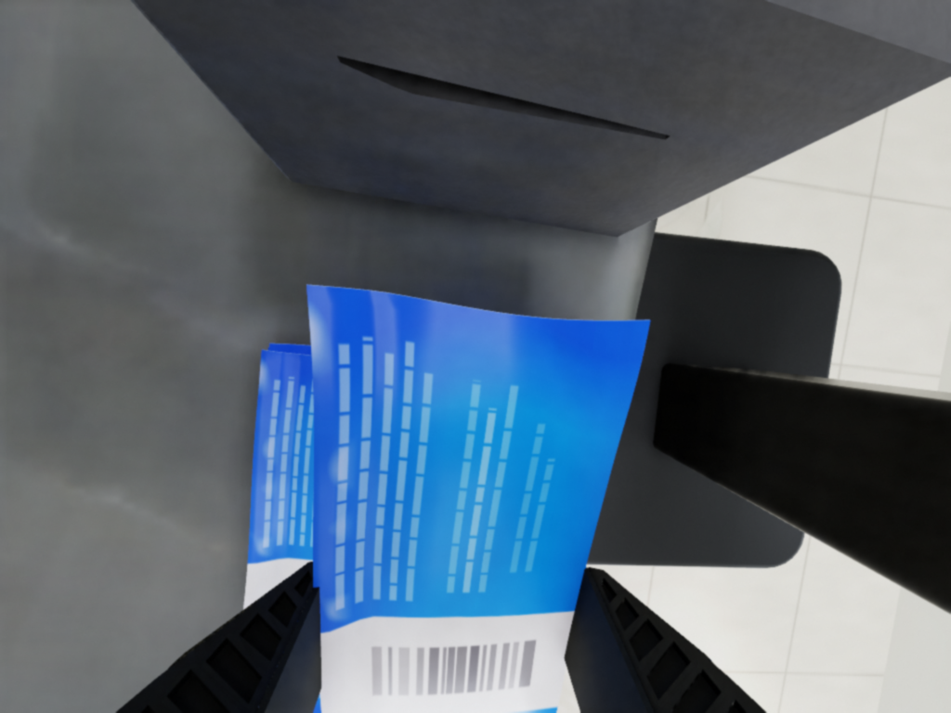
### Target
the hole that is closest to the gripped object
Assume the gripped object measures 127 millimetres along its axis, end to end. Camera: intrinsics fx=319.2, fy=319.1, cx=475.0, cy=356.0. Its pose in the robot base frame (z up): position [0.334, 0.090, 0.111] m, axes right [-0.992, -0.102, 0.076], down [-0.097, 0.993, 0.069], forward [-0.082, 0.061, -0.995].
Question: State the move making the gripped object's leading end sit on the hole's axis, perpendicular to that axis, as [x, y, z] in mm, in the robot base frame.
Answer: [-0.9, 0.0, -4.9]
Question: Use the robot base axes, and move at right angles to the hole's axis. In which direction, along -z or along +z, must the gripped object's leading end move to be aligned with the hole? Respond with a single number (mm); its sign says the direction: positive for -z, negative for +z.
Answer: 4.9
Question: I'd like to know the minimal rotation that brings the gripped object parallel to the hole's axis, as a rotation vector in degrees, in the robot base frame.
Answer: [11, 0, -1]
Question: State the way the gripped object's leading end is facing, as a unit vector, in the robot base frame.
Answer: [0.02, -0.98, 0.19]
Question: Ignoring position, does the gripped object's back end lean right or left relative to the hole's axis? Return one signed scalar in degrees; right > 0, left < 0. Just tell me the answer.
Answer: 0
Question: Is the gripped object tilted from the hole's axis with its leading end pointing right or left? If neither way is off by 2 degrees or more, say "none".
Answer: none
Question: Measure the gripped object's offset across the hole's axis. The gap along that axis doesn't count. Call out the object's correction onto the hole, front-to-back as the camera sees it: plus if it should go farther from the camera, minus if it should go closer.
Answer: +4.9 mm
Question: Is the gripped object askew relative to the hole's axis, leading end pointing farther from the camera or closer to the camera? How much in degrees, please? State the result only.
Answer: closer, 11 degrees
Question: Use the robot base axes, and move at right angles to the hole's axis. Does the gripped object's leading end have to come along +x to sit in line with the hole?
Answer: no
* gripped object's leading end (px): [493, 300]
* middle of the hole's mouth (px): [515, 108]
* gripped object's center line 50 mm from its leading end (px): [465, 549]
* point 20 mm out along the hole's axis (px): [503, 226]
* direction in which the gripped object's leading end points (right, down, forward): [0.10, -0.96, -0.25]
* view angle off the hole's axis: 55 degrees
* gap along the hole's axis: 33.6 mm
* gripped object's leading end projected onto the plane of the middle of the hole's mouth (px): [516, 85]
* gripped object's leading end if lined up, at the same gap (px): [494, 303]
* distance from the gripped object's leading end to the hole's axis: 4.9 mm
